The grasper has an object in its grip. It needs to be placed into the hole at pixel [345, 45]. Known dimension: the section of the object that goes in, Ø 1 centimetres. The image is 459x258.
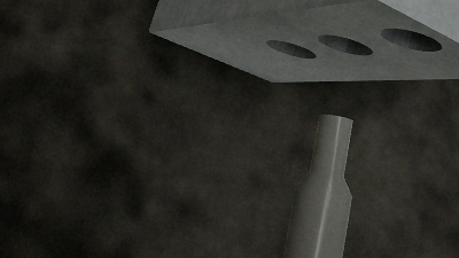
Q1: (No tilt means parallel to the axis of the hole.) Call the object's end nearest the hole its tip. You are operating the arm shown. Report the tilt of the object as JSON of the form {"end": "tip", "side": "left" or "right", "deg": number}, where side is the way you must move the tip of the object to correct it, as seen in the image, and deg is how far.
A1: {"end": "tip", "side": "right", "deg": 5.8}
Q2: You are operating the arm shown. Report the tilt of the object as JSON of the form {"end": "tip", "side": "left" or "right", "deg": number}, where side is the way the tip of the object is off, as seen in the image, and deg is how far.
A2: {"end": "tip", "side": "left", "deg": 5.8}
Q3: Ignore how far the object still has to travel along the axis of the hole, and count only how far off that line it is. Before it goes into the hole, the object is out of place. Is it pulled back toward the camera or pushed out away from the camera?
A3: Pulled back
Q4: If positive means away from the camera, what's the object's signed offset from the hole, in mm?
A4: -7.8 mm
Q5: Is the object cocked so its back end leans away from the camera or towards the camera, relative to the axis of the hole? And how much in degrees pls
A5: 1.5° away
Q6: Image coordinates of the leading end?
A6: (336, 118)
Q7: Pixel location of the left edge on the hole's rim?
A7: (317, 37)
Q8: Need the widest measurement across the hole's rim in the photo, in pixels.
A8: 58
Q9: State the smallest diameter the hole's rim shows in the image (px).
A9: 14
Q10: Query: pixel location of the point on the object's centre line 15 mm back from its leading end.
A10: (321, 202)
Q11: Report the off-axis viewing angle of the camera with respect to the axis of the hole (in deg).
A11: 75.6
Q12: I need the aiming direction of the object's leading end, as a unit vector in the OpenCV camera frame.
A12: [0.16, -0.96, 0.22]
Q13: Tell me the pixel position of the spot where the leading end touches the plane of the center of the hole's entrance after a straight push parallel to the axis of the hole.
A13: (358, 38)
